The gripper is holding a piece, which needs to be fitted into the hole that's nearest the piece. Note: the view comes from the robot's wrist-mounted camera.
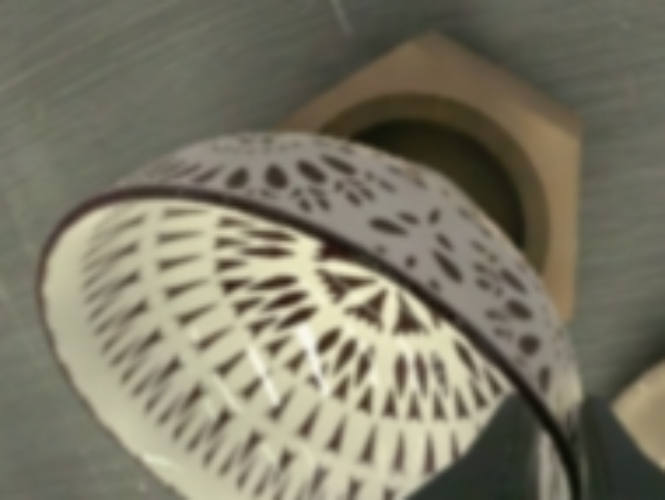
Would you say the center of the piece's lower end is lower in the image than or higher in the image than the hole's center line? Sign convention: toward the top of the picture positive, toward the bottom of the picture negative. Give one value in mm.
0.6

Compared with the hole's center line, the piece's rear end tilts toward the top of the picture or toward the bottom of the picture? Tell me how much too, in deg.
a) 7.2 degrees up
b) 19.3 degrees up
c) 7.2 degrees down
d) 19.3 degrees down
d

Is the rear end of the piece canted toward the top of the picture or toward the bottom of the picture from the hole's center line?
down

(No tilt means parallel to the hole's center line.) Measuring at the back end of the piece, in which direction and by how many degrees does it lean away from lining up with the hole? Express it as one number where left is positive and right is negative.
+12.8°

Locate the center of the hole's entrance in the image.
(412, 228)

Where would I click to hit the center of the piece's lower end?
(402, 239)

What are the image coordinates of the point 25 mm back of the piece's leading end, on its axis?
(357, 312)

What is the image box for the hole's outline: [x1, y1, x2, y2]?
[307, 117, 525, 329]

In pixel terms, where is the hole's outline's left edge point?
(307, 231)

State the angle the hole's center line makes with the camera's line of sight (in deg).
22.1

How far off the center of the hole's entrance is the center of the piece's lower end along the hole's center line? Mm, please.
10.0 mm

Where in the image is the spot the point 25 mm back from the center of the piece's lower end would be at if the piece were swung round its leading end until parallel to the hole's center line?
(375, 279)

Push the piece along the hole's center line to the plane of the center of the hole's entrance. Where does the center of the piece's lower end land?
(411, 225)
